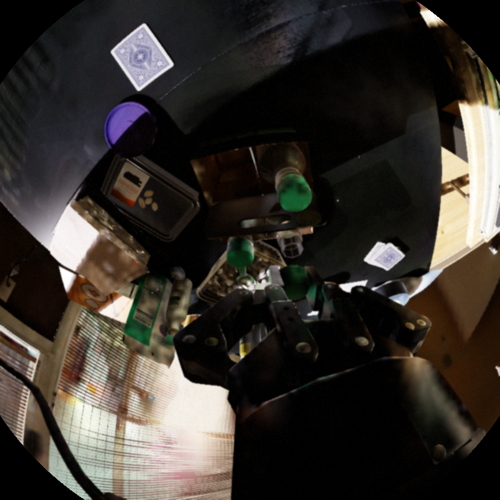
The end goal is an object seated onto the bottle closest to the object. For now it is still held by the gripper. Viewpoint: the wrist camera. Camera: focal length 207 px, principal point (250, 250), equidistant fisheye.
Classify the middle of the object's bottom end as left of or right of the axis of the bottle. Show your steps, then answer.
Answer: Leading end at (291, 274), bottle at (292, 250)
Gap along the axis ≈ 28.3 mm
Pushed straight on, it lands at (286, 250)
Its miss has a component of 5.3 px left
Scale that way ≈ 1.08 px/mm
Offset = 5.3 / 1.08 = 4.9 mm
=> Left
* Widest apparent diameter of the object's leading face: 30 px
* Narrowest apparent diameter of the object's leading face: 18 px
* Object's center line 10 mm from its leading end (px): (293, 284)
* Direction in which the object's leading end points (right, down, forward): [0.01, -0.71, 0.70]
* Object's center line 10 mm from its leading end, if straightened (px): (293, 284)
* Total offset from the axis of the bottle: 5.2 mm
